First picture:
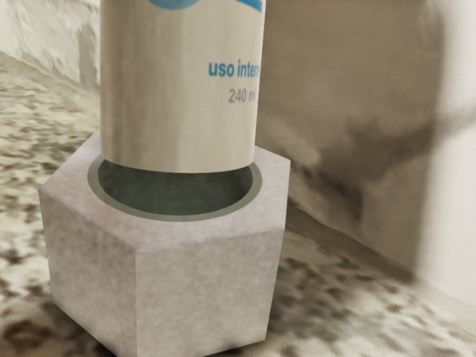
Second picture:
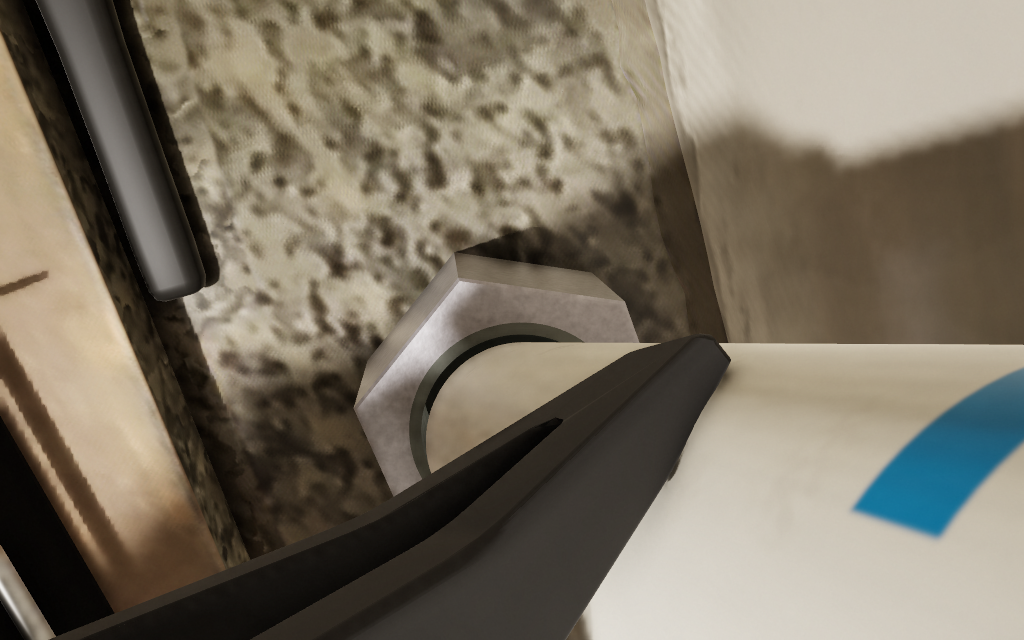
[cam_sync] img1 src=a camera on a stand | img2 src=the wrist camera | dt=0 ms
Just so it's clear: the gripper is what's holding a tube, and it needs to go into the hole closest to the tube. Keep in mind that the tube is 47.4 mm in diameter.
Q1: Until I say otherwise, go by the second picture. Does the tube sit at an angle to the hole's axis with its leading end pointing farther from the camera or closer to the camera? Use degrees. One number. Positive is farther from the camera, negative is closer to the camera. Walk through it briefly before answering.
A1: Leading end at (522,438)
50 mm back along its center line: (580,469)
If it were straight, that would be at (549,532)
The difference has a component of 47.8 px closer to the camera
At about 4.92 px/mm, that's 47.8 / 4.92 = 9.7 mm
Its back end leans asin(9.7 / 50) = 11° that way, so its leading end points farther from the camera
Final answer: 11

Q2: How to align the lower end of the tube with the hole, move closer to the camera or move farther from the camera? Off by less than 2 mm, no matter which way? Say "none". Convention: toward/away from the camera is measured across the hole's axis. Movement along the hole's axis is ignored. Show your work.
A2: The second picture: leading end at (522,438), hole at (519,429)
The first picture: leading end at (178,154), hole at (177,171)
Let g be the gap along the axis, d the offset away from the second picture's camera, and s the offset to the right in the second picture
s ≈ 0.1 mm
In the second picture it looks 2.5 mm out along the axis: 0.35 g + 0.94 d = 2.5
In the first picture it looks 5.6 mm out along the axis: 0.87 g - 0.37 d + 0.33 s = 5.6
Solving: g = 6.5 mm, d = 0.2 mm
Final answer: none

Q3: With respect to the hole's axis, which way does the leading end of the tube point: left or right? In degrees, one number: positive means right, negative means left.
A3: -10

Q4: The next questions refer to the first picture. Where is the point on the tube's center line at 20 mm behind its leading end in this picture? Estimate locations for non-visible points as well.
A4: (180,90)

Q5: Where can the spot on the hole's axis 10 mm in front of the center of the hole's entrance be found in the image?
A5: (178,144)

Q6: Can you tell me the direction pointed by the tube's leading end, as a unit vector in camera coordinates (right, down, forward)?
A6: [-0.07, 0.96, 0.25]

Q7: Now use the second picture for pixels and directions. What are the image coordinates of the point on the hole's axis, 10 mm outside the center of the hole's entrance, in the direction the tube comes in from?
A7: (523,443)

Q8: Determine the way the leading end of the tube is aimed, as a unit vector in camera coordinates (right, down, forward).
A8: [-0.20, 0.02, 0.98]

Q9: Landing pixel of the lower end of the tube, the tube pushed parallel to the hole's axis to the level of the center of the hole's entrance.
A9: (519,429)

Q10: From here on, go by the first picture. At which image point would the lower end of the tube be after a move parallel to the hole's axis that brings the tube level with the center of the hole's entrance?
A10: (177,172)
